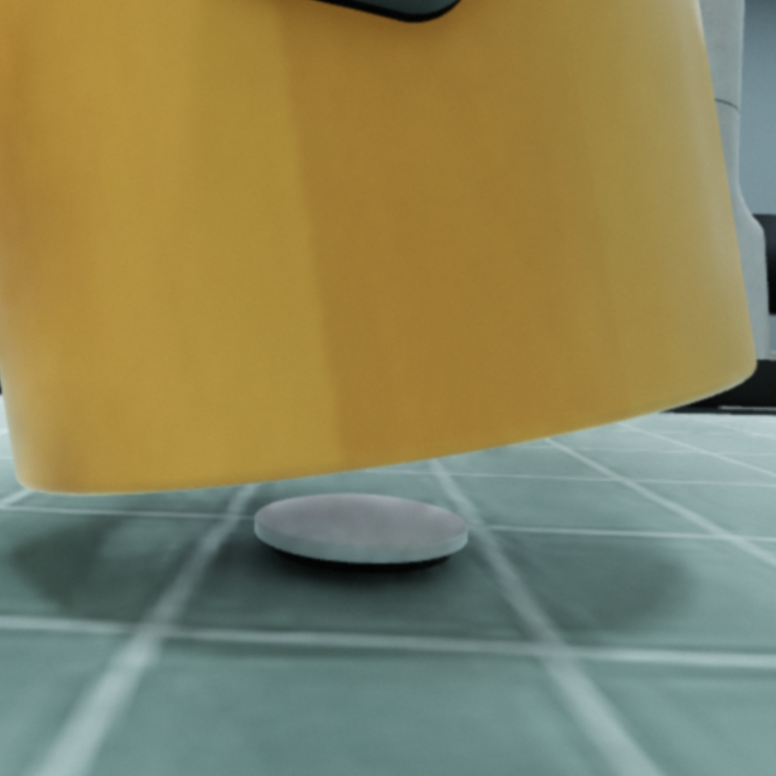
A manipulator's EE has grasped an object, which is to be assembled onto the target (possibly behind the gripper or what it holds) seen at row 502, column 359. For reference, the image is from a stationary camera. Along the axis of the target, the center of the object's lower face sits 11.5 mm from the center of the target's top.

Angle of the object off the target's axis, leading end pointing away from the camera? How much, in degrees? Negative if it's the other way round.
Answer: 0
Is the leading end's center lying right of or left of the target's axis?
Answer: Right
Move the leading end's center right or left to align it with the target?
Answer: Left
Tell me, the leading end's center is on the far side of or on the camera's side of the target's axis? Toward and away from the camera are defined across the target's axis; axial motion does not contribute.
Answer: Far side
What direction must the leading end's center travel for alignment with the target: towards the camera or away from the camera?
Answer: Towards
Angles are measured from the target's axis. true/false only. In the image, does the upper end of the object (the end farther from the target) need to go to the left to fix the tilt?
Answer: false
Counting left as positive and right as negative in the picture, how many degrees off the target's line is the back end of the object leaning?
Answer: 11°
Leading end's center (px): (370, 416)
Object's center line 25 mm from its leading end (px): (342, 241)
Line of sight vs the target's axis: 78°
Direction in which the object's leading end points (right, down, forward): [0.16, 0.99, 0.00]
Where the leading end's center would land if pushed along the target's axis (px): (368, 497)
